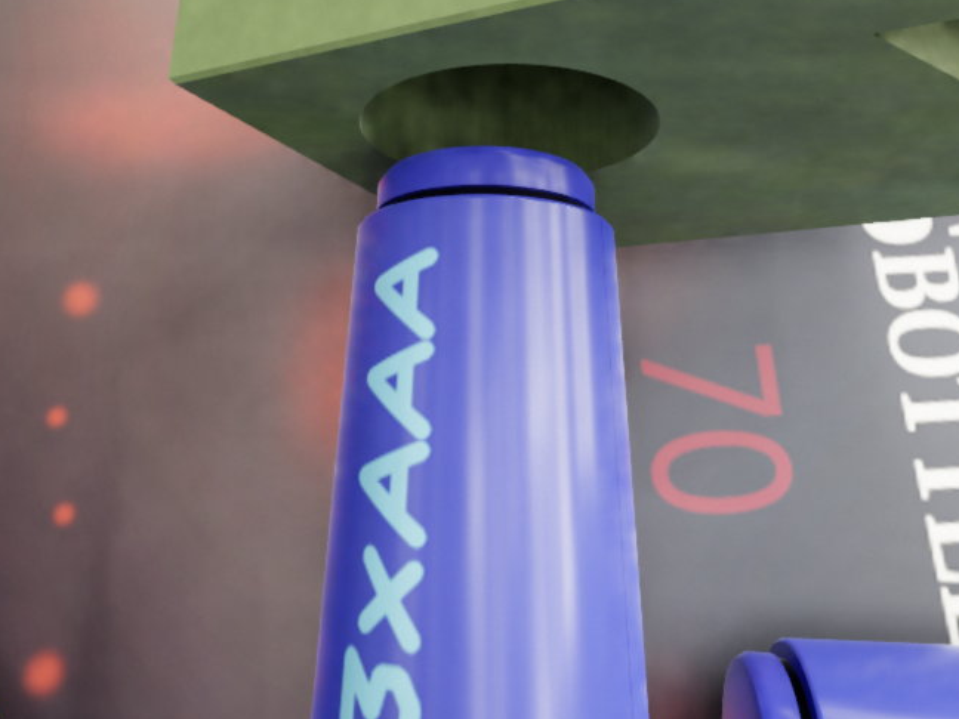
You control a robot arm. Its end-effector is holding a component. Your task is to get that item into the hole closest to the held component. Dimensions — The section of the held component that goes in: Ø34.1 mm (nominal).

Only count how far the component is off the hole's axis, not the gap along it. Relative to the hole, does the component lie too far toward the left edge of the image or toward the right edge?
It lies too far toward the left edge.

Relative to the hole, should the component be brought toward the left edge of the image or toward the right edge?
It should be brought toward the right edge.

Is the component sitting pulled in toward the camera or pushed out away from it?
Pushed out away from the camera, 8.5 mm.
